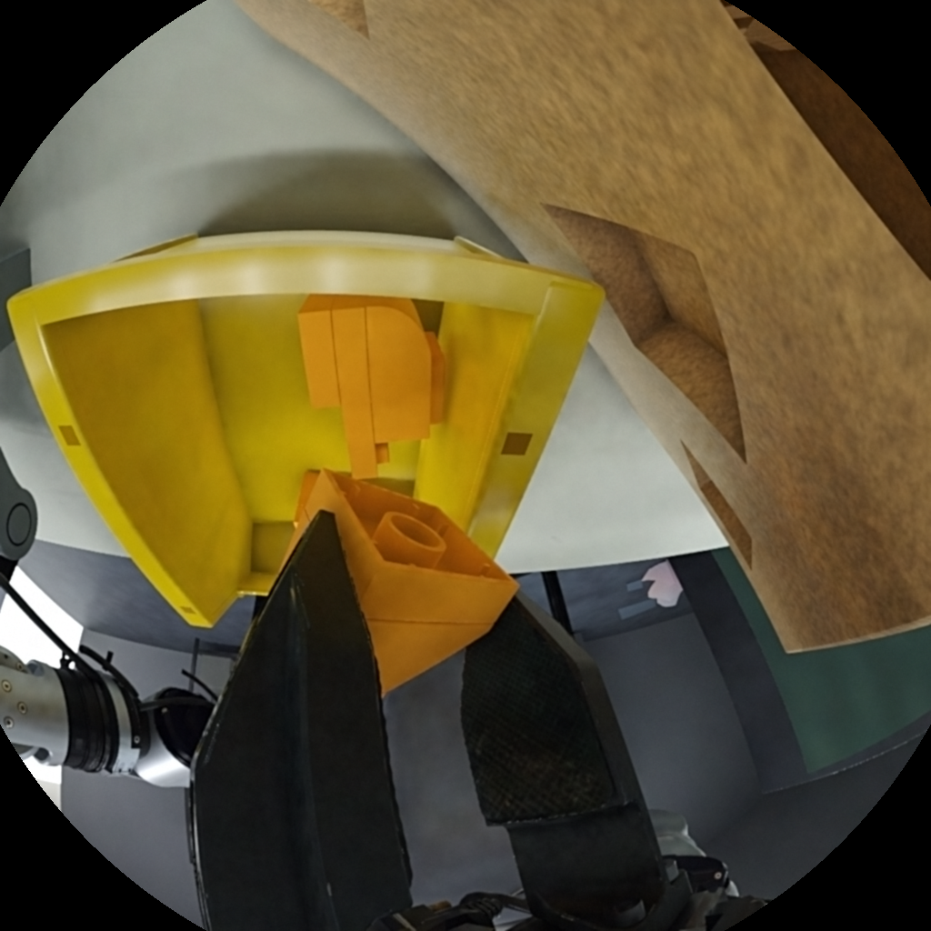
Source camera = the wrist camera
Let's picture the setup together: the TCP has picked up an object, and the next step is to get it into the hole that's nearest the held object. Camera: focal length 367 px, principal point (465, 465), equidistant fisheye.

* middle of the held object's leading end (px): (418, 526)
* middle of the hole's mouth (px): (651, 320)
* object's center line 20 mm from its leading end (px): (371, 609)
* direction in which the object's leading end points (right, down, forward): [0.50, -0.86, -0.10]
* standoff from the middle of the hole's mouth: 51 mm
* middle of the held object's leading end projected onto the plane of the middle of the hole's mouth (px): (666, 341)
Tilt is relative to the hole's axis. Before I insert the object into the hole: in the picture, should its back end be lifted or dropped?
Lifted
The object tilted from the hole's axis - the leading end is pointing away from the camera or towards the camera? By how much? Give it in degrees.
away, 15.0°
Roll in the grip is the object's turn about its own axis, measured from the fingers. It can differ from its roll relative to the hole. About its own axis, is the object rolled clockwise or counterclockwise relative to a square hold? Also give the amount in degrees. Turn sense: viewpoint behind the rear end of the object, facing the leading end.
clockwise, 9.1°
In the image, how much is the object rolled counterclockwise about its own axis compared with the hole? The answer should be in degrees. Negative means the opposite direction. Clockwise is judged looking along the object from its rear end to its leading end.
-7.0
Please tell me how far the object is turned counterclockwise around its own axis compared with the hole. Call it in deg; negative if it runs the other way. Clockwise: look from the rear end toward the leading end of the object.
-7.0
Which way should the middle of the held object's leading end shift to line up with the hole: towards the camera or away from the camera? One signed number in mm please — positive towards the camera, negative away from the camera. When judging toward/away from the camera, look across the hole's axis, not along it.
1
